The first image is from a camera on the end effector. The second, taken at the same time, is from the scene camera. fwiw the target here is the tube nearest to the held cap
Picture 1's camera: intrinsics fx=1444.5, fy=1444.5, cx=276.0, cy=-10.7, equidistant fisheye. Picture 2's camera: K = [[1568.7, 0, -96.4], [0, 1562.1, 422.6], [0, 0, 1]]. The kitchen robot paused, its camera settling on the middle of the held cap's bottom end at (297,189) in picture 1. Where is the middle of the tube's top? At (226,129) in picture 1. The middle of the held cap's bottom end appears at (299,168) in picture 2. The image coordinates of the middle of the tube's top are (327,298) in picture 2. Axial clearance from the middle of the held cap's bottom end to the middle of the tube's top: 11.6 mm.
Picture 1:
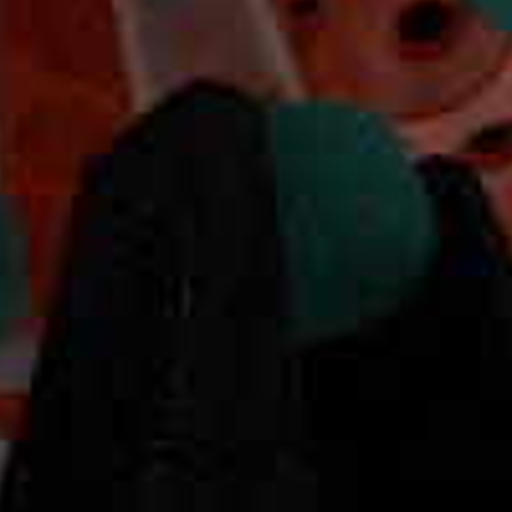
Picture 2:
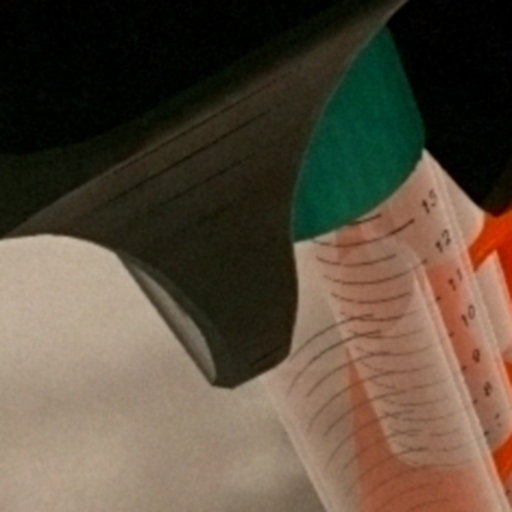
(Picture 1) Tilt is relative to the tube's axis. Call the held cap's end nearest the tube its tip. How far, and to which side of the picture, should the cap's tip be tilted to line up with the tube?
5° to the right
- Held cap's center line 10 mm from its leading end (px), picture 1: (331,259)
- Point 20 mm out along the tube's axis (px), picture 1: (267,268)
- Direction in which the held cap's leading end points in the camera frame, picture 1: [-0.30, -0.52, 0.80]
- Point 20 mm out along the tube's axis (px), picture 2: (257,133)
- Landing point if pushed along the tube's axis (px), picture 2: (336,259)
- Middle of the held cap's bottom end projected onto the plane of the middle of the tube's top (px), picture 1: (271,114)
